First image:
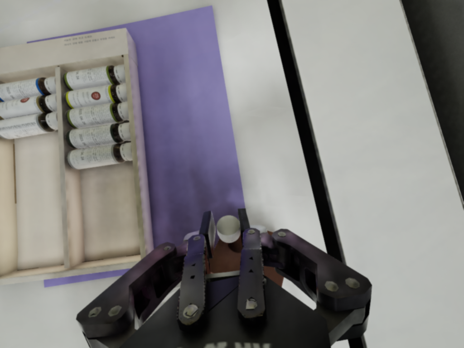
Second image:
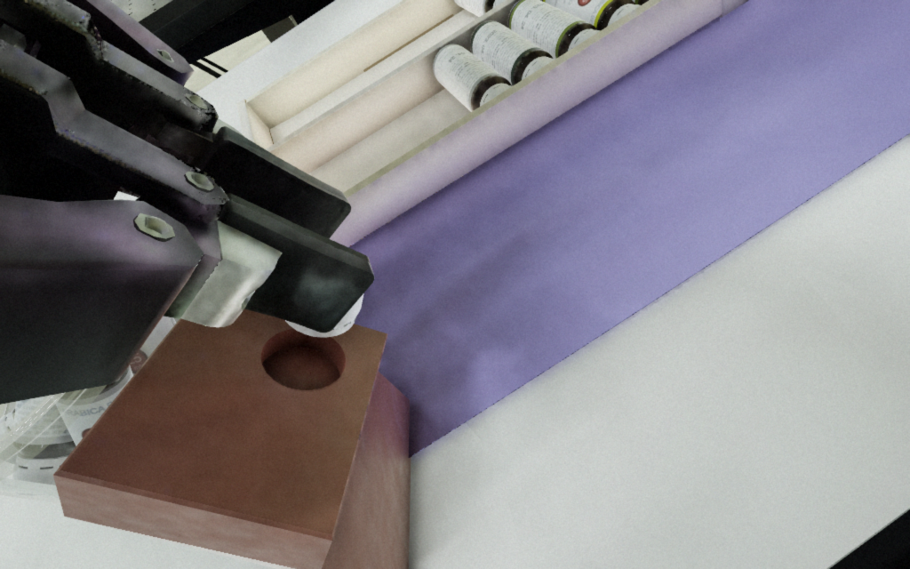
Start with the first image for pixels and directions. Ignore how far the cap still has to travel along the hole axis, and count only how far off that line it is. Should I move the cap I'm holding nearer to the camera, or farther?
I should move it nearer.
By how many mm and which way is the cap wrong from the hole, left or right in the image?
8.2 mm left
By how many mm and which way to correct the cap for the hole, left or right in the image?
8.2 mm right
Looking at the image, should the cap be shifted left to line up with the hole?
No
